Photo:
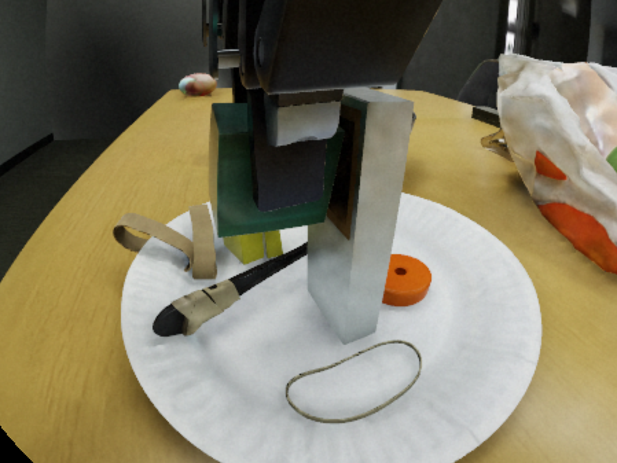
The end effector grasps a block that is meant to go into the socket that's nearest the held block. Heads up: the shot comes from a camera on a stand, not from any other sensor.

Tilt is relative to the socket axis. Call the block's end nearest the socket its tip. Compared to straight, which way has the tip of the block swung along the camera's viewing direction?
Away from the camera
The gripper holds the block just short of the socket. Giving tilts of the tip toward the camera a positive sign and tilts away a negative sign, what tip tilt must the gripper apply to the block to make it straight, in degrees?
+3°
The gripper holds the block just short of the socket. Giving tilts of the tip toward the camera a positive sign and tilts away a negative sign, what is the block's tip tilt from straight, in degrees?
-3°
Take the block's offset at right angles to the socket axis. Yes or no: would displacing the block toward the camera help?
Yes
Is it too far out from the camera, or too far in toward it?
Too far out from the camera, 3.1 mm.
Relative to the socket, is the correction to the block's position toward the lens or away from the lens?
Toward the lens
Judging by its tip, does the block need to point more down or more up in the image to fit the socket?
up
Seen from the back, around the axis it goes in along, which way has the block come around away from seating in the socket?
Clockwise
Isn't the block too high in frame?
Yes
